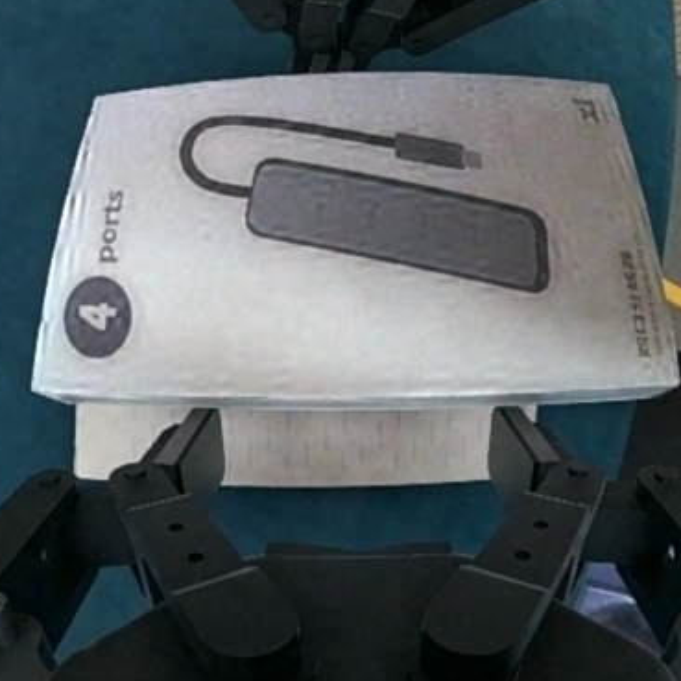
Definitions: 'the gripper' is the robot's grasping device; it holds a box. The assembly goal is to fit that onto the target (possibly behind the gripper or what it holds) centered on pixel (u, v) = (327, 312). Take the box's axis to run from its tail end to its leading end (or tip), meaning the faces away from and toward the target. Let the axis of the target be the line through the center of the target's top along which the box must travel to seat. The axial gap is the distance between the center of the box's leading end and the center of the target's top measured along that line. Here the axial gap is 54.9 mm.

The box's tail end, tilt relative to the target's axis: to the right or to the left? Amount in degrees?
15 degrees left
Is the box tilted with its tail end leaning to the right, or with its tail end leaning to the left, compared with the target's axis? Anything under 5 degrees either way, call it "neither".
Left
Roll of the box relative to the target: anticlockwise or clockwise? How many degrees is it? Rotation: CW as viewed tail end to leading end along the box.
1 degree anticlockwise
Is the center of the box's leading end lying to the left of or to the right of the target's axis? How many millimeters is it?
0.3 mm left
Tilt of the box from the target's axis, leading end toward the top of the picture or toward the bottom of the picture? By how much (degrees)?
15 degrees down
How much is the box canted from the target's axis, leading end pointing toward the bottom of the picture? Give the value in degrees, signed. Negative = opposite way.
15
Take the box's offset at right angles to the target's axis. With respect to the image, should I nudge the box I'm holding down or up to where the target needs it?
down
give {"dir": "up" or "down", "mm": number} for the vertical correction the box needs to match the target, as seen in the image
{"dir": "down", "mm": 19.8}
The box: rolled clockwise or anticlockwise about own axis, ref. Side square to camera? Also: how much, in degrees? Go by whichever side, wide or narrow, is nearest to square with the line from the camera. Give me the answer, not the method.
1 degree clockwise
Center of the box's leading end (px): (359, 240)
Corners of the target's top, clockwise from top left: (99, 127), (538, 176), (534, 476), (74, 479)
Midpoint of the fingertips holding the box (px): (356, 436)
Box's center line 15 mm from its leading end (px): (359, 218)
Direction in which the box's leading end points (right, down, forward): [0.02, 0.32, 0.95]
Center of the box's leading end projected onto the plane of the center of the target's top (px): (327, 265)
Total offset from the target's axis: 19.8 mm
